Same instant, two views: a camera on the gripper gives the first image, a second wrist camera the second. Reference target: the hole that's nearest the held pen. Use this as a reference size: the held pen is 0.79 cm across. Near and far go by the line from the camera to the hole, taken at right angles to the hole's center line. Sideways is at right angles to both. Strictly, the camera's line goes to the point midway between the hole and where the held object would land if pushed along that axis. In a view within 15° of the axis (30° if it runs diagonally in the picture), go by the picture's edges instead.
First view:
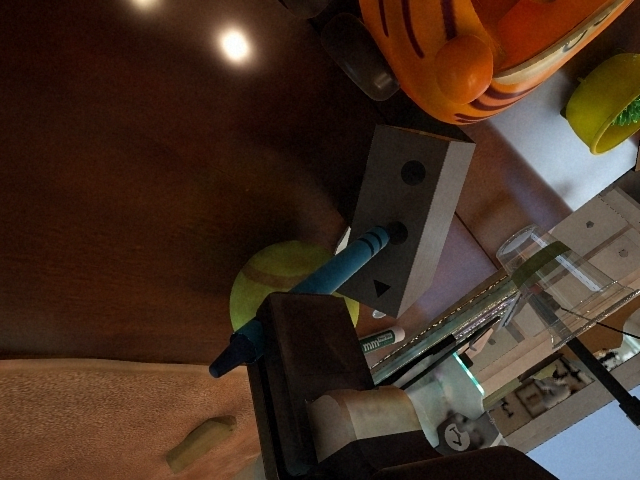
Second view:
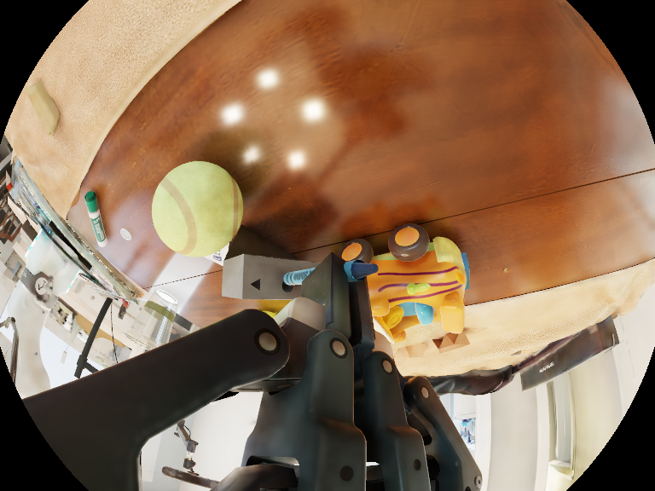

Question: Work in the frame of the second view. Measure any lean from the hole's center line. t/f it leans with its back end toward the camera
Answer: true
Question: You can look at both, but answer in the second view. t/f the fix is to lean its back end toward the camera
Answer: false
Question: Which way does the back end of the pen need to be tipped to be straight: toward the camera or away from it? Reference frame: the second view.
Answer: The back end needs to be tipped away from the camera.
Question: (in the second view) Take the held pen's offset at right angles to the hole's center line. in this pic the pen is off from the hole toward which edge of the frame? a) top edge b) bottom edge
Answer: a
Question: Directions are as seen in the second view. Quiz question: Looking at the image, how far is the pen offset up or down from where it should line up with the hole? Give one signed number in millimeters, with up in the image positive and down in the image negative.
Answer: +4.5 mm
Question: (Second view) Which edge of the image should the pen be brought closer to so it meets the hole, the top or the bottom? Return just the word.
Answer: bottom
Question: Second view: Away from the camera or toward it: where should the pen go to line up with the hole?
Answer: Away from it
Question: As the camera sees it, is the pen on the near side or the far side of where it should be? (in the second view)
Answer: the near side
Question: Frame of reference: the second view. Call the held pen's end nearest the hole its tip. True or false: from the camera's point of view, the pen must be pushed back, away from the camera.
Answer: True
